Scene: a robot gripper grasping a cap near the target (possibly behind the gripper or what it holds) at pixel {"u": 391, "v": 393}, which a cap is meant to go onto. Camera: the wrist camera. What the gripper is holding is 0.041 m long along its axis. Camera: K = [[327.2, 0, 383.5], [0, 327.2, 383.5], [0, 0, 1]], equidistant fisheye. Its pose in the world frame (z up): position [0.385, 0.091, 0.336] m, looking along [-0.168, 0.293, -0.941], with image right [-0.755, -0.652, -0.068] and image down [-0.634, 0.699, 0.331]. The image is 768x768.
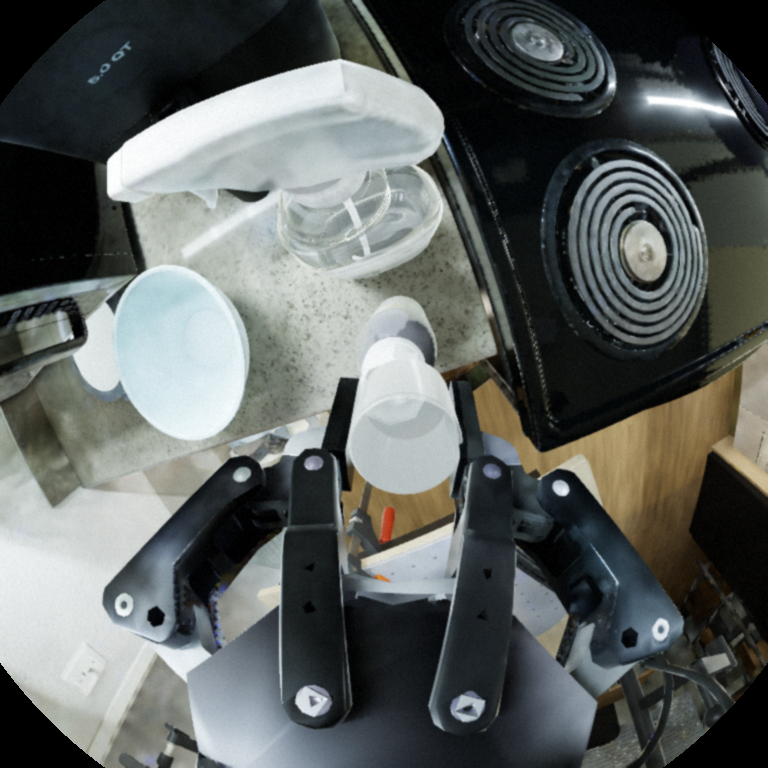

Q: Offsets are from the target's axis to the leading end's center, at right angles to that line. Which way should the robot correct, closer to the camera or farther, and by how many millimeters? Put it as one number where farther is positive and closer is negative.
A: -1.5 mm
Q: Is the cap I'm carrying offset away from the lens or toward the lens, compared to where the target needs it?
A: It's offset away from the lens.
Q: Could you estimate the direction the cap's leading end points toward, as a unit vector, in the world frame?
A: [-0.03, 0.04, -1.00]
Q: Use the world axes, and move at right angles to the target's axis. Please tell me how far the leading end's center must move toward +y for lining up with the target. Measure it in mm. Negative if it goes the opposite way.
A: +2.5
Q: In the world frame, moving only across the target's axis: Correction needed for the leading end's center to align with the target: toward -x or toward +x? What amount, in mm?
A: 5.7 mm +x
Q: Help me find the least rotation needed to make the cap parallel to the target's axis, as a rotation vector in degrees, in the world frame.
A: [-3, -2, 0]
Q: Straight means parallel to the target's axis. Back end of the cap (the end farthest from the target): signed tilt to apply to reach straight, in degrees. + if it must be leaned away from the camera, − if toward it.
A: 3°
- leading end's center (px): (405, 401)
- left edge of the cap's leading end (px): (361, 398)
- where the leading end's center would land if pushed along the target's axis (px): (405, 397)
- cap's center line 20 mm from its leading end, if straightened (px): (404, 423)
